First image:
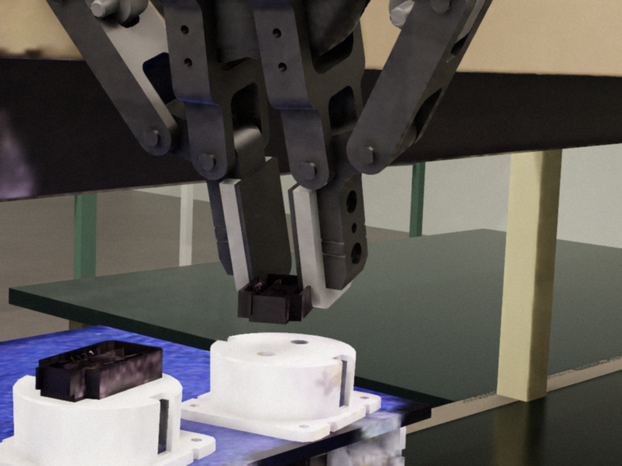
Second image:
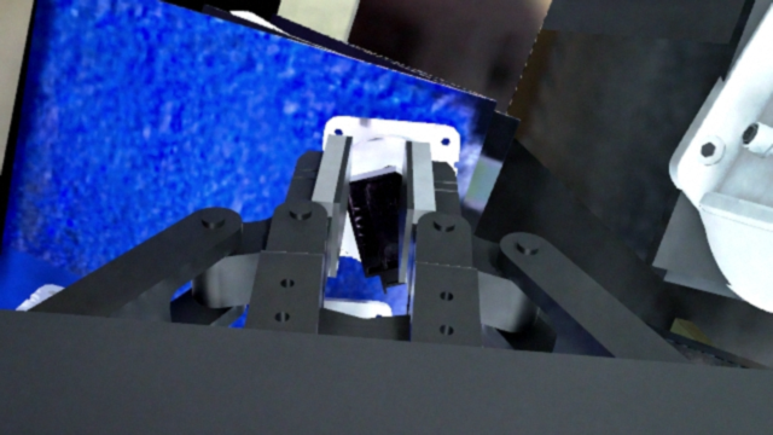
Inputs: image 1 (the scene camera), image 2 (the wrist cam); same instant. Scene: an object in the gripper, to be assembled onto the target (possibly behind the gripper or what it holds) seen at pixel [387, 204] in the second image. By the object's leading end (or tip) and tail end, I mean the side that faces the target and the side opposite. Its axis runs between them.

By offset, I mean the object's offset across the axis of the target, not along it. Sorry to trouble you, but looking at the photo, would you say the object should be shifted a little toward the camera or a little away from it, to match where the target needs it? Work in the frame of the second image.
toward
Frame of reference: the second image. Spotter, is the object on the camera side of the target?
No
